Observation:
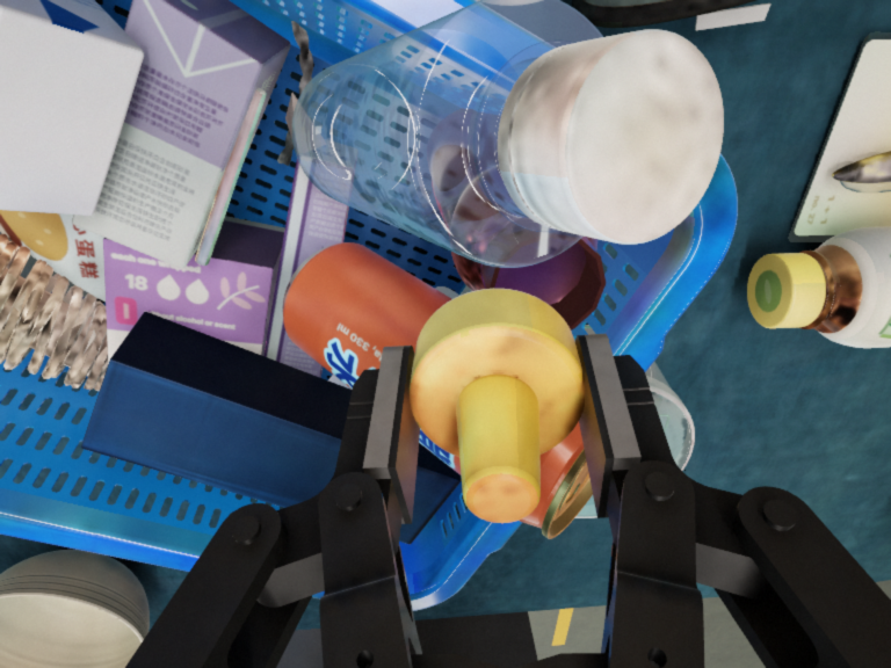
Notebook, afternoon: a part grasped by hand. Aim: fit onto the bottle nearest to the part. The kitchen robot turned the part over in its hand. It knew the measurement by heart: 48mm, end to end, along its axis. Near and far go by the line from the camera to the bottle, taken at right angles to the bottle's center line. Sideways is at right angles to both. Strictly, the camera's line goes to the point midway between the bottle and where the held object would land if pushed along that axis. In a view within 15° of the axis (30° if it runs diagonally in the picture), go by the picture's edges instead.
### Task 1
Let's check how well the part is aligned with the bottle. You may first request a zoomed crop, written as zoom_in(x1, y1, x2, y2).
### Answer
zoom_in(250, 248, 670, 668)
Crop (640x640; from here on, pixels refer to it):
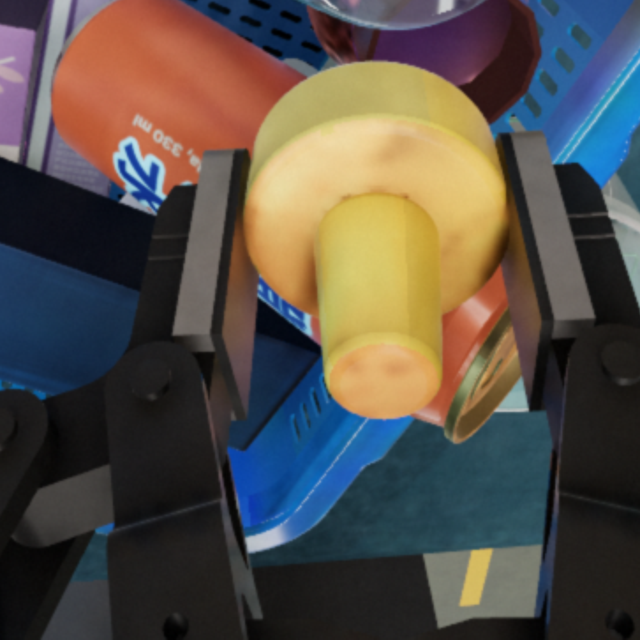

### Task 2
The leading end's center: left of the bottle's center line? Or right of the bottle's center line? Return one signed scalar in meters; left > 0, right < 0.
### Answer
0.0199

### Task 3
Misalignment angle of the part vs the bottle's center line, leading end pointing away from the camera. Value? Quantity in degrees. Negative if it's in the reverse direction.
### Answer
3

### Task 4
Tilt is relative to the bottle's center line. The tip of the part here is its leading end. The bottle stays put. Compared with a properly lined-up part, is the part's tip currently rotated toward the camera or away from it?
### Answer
The tip is rotated 3° away from the camera.

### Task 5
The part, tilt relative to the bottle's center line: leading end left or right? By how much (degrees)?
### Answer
right, 6 degrees
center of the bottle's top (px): x=453, y=62
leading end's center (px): x=372, y=164
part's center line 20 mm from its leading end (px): x=376, y=239
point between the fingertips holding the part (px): x=374, y=202
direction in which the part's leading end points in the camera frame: [0.04, -0.53, 0.84]

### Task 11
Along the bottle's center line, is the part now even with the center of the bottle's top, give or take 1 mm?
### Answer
no
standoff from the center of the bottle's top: 0.0273 m
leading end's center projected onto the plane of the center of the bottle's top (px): x=351, y=84
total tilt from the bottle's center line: 7 degrees
